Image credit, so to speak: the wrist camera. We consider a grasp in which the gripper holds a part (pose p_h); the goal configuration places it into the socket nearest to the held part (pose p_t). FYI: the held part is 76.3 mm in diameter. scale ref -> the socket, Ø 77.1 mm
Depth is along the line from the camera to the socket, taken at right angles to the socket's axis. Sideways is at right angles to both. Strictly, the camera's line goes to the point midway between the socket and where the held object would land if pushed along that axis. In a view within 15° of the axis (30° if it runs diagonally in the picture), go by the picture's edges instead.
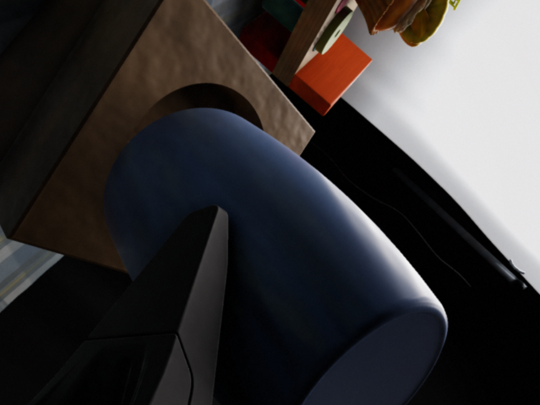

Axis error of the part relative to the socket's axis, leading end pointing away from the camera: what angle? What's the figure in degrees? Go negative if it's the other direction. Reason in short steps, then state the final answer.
If it were straight, the part would be seen about 41° from end-on
It's seen about 34° from end-on
Its rear end leans 41 - 34 = 7° closer to the camera, so its leading end points farther from the camera
So: 7

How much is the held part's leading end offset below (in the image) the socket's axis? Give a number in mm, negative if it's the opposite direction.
11.2

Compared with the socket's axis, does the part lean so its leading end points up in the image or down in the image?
Up

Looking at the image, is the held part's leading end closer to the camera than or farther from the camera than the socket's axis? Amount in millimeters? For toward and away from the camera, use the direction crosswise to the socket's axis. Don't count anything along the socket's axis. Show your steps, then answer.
Leading end at (198, 197), socket at (202, 169)
Gap along the axis ≈ 15.4 mm
Pushed straight in, it lands at (179, 184)
Its miss has a component of 10.4 px closer to the camera
Scale that way ≈ 1.76 px/mm
Offset = 10.4 / 1.76 = 5.9 mm
So: 5.9 mm closer

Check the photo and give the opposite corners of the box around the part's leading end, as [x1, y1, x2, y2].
[102, 106, 274, 272]

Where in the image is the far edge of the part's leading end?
(253, 233)

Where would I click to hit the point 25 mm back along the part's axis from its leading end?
(223, 225)

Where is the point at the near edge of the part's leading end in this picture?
(122, 147)

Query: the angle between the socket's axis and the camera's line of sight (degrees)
39

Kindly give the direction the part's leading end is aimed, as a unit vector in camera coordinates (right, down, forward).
[-0.51, -0.47, 0.72]

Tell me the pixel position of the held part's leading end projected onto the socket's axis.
(221, 181)

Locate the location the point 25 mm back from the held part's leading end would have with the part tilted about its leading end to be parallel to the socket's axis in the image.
(232, 222)
